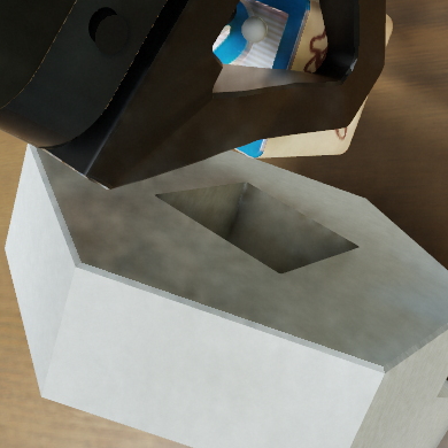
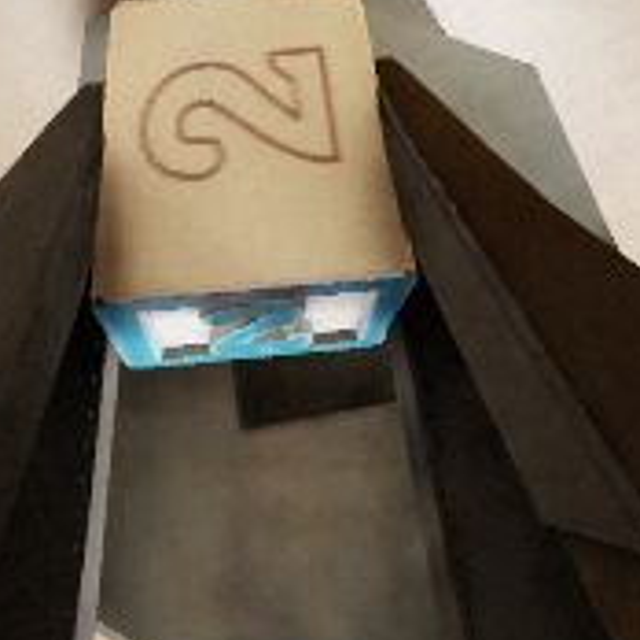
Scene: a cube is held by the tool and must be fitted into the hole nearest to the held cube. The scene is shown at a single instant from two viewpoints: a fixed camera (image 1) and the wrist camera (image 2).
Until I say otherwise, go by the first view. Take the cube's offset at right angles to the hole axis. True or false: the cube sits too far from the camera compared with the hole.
True

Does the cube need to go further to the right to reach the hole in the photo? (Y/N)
Y

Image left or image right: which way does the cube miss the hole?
Image left
